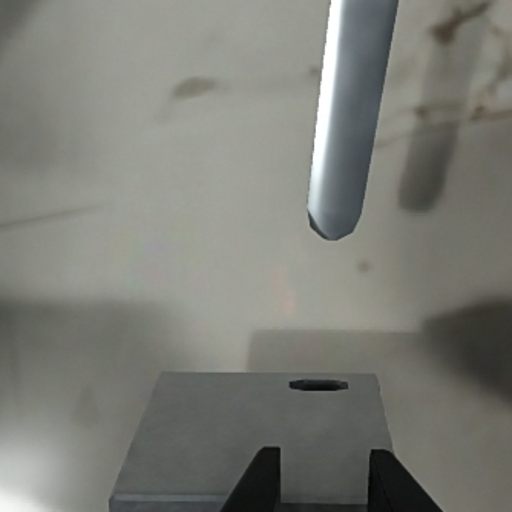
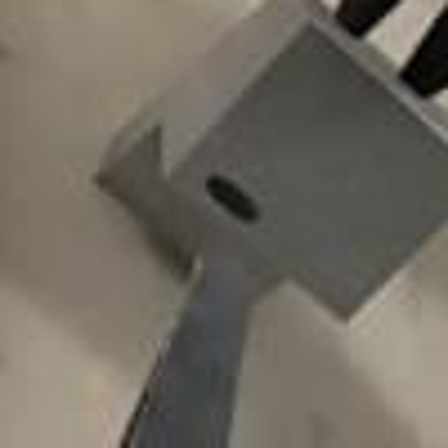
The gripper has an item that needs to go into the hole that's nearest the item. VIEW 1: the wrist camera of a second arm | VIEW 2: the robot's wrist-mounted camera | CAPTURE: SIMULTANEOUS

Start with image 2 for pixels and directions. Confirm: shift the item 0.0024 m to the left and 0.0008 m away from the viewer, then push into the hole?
No. That move goes the wrong way. Swing the item's tail end 9° to the right and 2° away from the viewer, pivoting on its leading end. Move the item 0.0024 m to the right and 0.0008 m away from the viewer. Then push it straight in.
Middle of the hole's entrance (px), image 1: (318, 385)
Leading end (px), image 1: (329, 238)
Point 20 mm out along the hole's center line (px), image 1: (318, 297)
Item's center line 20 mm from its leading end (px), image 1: (343, 142)
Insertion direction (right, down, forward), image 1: [0.01, 0.98, 0.22]
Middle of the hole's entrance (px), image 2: (233, 199)
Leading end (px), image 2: (228, 266)
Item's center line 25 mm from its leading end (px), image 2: (210, 328)
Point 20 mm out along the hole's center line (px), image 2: (239, 240)
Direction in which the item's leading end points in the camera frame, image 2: [0.22, -0.41, 0.88]
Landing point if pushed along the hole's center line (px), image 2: (220, 197)
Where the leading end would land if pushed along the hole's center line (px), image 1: (328, 382)
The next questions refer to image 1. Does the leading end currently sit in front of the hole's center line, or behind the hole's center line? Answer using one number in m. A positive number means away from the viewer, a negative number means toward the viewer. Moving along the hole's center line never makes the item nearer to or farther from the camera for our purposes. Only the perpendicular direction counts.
0.0014
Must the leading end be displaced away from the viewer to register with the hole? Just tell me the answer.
No
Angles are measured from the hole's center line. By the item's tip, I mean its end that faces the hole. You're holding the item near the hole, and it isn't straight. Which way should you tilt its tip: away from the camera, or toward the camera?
away
